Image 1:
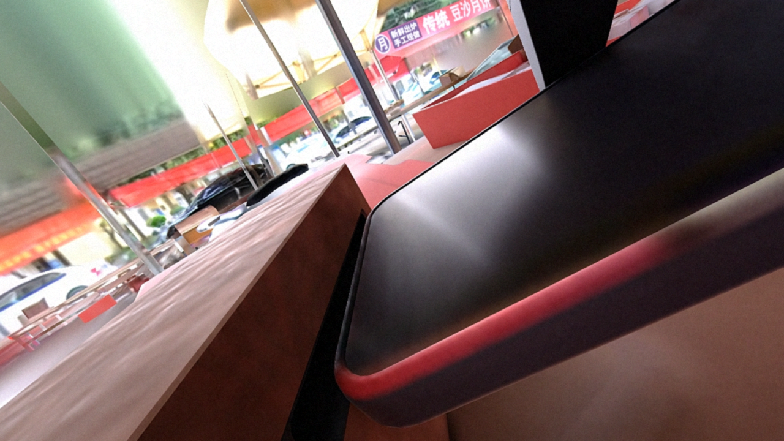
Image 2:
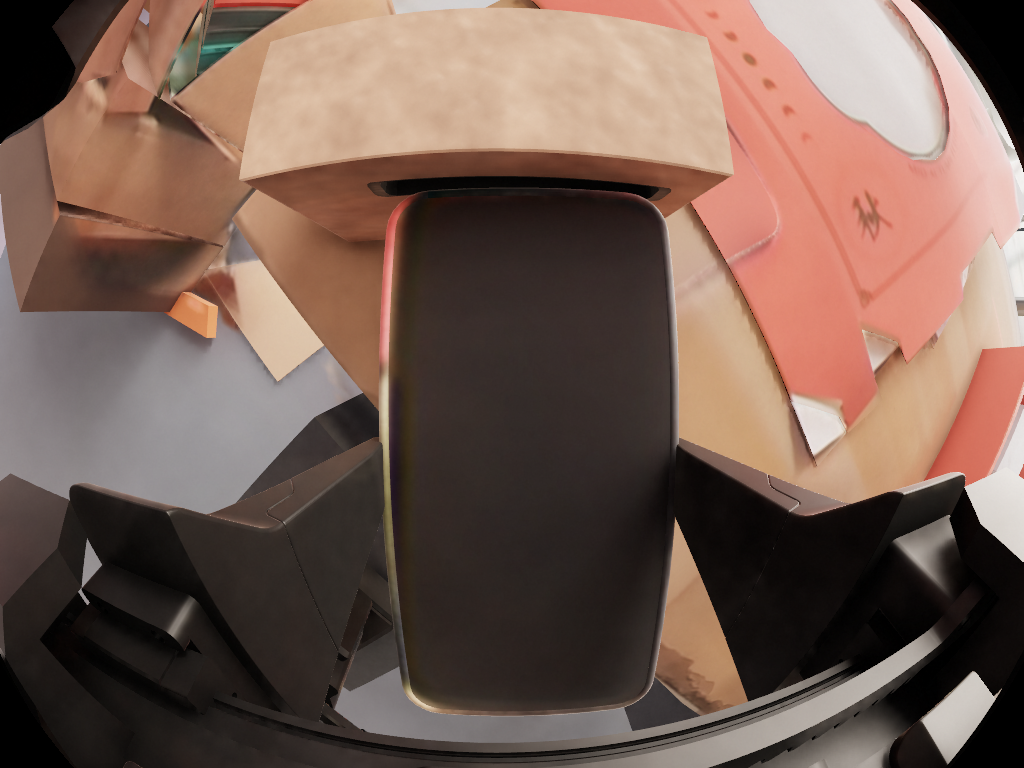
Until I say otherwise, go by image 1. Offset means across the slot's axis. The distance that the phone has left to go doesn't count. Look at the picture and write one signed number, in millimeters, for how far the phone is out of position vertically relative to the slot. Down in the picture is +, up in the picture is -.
-1 mm
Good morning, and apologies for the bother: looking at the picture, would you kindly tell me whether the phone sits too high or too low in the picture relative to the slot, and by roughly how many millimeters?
Too high, by 1 mm
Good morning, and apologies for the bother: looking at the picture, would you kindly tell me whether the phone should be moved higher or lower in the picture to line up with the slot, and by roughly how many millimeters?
Lower, by 1 mm
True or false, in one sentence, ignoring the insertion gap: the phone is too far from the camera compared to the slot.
True, it is too far from the camera.
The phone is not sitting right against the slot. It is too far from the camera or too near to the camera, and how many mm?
Too far from the camera, by 2 mm.
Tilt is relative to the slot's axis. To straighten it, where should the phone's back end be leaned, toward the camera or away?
It should be leaned away from the camera.
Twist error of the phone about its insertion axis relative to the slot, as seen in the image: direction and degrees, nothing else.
counterclockwise 2°
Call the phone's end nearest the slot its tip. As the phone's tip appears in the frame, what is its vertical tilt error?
Tip tilted down
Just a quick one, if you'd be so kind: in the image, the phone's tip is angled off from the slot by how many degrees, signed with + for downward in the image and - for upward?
+8°
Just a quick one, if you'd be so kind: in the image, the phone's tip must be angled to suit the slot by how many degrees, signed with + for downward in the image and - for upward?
-8°
